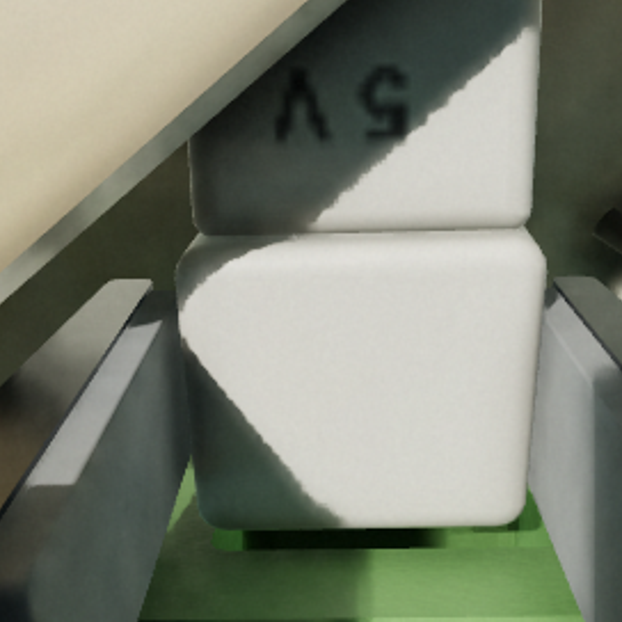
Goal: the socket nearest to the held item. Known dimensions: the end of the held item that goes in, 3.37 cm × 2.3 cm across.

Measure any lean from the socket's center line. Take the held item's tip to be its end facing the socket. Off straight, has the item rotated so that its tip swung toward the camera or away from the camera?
Away from the camera
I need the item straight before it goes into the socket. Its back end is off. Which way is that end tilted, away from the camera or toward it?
Toward the camera.
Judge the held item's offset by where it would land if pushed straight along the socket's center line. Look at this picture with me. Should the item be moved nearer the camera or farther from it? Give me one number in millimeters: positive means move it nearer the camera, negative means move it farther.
-3 mm
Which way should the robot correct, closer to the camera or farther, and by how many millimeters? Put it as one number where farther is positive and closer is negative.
+3 mm
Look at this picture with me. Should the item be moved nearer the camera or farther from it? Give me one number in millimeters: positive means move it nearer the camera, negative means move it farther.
-3 mm
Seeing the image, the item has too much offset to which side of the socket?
The left
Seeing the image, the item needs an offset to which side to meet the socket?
The right
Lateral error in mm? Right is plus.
-2 mm
